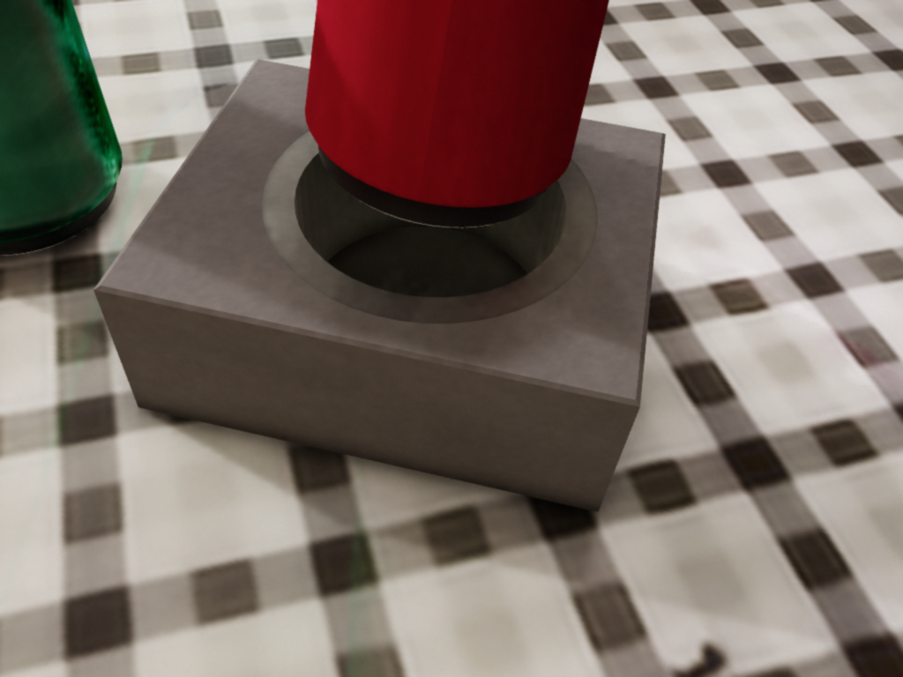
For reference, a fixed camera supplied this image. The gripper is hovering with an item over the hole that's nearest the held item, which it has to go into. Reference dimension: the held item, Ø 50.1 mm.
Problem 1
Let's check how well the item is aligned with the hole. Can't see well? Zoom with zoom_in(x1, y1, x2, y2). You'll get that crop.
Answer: zoom_in(150, 0, 690, 540)
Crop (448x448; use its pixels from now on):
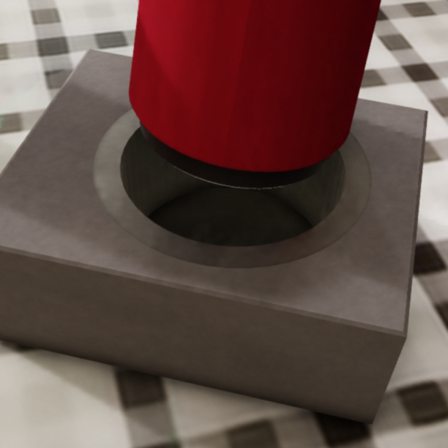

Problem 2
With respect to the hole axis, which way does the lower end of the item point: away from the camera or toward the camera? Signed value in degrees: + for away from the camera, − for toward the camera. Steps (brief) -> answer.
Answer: If it were straight, the item would be seen about 52° from end-on
It's seen about 58° from end-on
Its tail end leans 58 - 52 = 6° away from the camera, so its lower end points toward the camera
=> -6

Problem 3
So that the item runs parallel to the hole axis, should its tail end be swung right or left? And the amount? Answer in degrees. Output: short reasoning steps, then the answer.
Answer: Lower end at [236, 132]
20 mm back along its center line: [250, 52]
If it were straight, that would be at [240, 56]
The difference has a component of 9.6 px right
At about 4.72 px/mm, that's 9.6 / 4.72 = 2.0 mm
Its tail end leans asin(2.0 / 20) = 6° that way, so its lower end points left
=> left, 6°

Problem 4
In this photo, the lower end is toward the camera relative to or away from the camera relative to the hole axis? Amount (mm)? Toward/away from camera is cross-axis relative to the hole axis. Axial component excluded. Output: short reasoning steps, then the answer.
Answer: Lower end at [236, 132], hole at [233, 164]
Gap along the axis ≈ 3.9 mm
Pushed straight in, it lands at [235, 145]
Its miss has a component of 18.7 px away from the camera
Scale that way ≈ 2.75 px/mm
Offset = 18.7 / 2.75 = 6.8 mm
=> away, 6.8 mm
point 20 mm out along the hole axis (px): [238, 90]
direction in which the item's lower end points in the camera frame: [-0.16, 0.71, 0.69]
